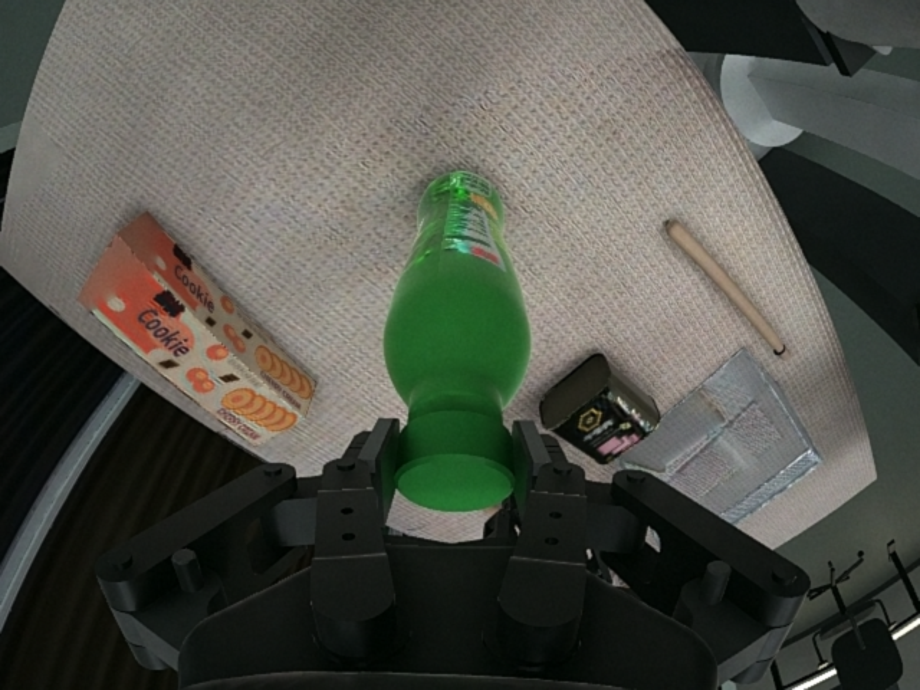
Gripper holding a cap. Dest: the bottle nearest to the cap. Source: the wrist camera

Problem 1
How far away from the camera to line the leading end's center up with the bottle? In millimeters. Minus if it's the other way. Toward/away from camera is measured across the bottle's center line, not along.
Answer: -3
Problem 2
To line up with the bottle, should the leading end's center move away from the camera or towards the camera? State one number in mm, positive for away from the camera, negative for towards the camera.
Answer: -3
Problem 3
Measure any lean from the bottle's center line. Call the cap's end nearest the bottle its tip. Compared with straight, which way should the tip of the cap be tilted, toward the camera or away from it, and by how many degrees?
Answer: Away from the camera, 9.8°
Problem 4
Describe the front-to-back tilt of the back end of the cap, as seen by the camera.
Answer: Leaning away from the camera
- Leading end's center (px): (455, 444)
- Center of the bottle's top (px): (455, 430)
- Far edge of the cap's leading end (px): (454, 472)
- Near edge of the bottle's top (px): (455, 394)
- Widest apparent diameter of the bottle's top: 94 px
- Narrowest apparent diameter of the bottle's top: 65 px
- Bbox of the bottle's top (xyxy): [407, 395, 501, 460]
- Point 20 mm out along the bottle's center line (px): (453, 474)
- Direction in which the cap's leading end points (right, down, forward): [0.02, -0.71, 0.71]
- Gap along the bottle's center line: 4 mm
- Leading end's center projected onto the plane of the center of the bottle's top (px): (455, 436)
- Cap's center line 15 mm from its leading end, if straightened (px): (454, 478)
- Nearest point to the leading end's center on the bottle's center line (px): (454, 438)
